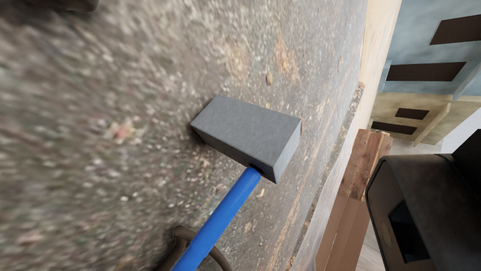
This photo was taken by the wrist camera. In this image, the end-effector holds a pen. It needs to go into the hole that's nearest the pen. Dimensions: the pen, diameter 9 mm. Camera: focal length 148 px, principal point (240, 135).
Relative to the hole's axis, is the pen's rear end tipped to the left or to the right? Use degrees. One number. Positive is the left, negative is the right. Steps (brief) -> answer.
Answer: Leading end at (255, 170)
30 mm back along its center line: (217, 223)
If it were straight, that would be at (220, 226)
The difference has a component of 4.6 px to the left
At about 2.25 px/mm, that's 4.6 / 2.25 = 2.0 mm
Its rear end leans asin(2.0 / 30) = 4° that way, so its leading end points to the right
Final answer: 4
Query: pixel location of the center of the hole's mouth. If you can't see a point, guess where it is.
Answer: (256, 168)
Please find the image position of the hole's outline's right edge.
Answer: (264, 174)
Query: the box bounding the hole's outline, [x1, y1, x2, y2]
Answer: [248, 163, 264, 174]
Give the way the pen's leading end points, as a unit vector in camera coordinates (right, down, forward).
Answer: [0.61, -0.73, 0.30]
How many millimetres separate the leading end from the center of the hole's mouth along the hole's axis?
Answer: 2.4 mm
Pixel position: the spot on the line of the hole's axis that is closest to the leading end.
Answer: (254, 172)
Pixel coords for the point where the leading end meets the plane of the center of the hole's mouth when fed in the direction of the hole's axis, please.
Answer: (257, 167)
